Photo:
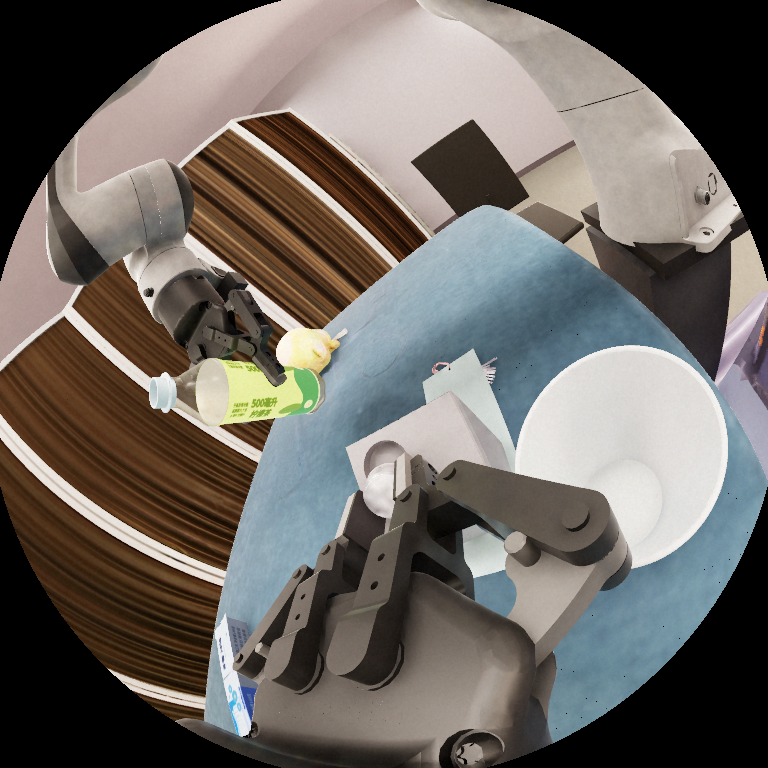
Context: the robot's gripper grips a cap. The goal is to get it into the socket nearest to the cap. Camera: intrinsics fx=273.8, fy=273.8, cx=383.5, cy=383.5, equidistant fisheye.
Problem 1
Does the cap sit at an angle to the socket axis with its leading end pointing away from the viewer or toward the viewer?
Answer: Away
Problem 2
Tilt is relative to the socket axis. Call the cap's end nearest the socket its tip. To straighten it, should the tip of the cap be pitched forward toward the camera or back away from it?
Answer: The tip should be pitched forward toward the camera.
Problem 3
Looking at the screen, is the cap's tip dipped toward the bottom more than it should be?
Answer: No
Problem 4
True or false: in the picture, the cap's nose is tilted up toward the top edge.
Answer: True
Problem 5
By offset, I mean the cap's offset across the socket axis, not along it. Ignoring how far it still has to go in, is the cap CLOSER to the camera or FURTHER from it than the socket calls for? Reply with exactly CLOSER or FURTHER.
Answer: CLOSER
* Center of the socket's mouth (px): (385, 465)
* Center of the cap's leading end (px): (392, 486)
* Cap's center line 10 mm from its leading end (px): (390, 495)
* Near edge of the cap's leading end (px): (417, 480)
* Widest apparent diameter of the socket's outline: 51 px
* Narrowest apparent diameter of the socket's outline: 46 px
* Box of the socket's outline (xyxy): [363, 440, 409, 491]
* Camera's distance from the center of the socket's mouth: 16.1 cm
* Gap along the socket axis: 10.1 mm
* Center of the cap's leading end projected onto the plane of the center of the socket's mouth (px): (400, 484)
